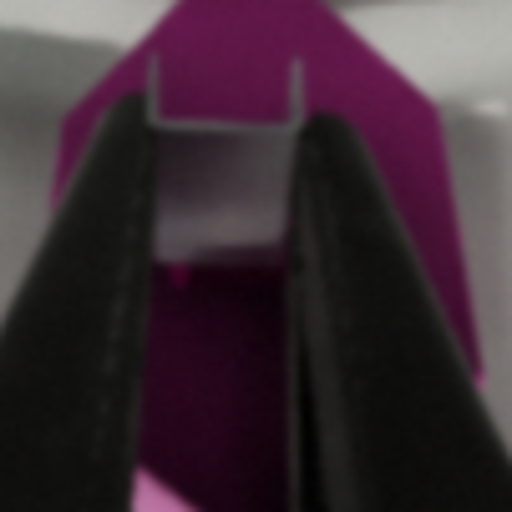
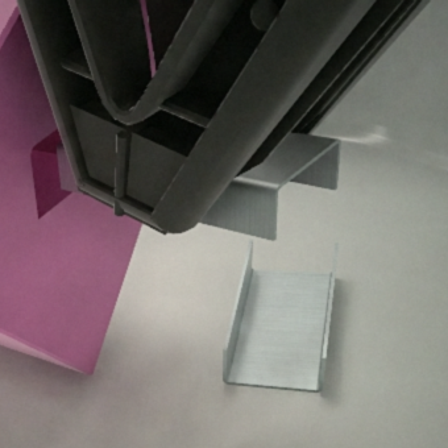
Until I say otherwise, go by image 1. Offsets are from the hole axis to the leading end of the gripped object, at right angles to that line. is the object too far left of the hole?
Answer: yes
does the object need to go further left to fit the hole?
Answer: no
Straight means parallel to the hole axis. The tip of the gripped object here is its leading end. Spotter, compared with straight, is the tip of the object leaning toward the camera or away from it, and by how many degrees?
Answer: Away from the camera, 2°
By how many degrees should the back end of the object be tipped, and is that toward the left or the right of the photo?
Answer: 5°, toward the left.
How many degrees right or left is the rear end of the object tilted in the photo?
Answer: 5° right.
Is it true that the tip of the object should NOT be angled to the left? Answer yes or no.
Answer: yes
